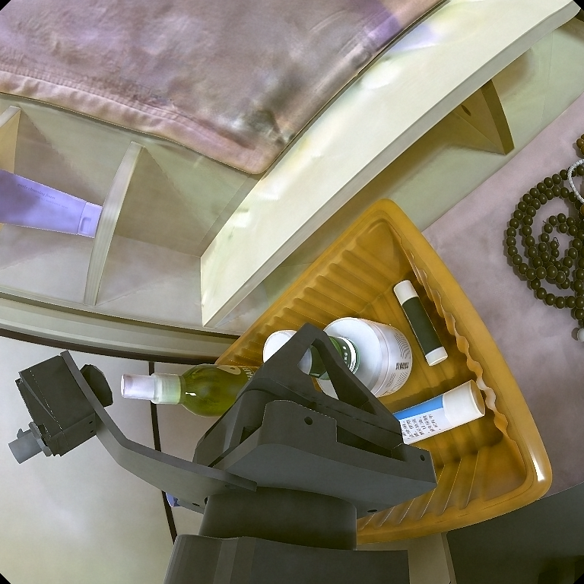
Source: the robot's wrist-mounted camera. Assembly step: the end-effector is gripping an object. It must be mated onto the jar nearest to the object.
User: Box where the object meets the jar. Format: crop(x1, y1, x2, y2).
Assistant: crop(250, 290, 350, 390)
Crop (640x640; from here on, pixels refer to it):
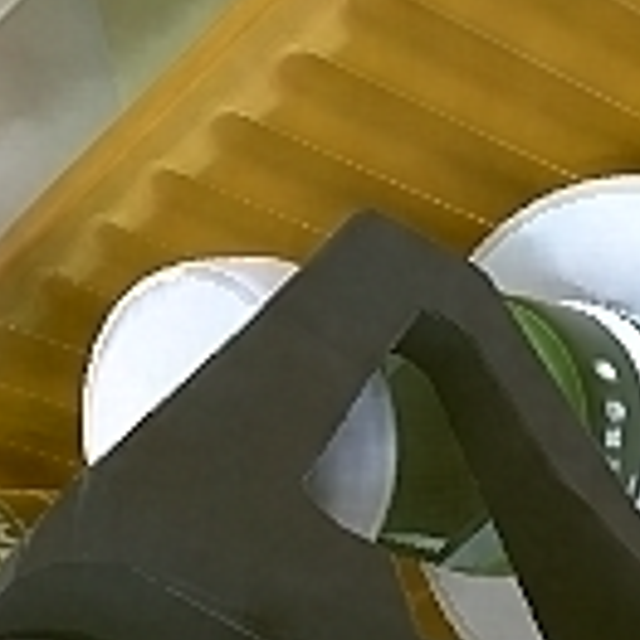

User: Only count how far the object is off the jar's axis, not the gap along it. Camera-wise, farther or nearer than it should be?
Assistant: Farther

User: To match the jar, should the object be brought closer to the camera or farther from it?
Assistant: Closer

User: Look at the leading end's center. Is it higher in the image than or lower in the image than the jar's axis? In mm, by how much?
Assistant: lower, 0.4 mm

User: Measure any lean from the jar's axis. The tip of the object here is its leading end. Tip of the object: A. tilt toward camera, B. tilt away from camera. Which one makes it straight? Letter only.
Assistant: A
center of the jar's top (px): (418, 434)
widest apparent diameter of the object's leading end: 345 px
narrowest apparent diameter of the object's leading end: 242 px
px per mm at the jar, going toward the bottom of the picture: 10.1
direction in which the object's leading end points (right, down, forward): [0.72, 0.07, 0.69]

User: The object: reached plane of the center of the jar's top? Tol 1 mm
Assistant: no
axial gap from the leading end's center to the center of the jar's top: 18.1 mm
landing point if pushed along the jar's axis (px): (406, 437)
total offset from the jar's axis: 1.6 mm
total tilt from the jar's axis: 8.1 degrees
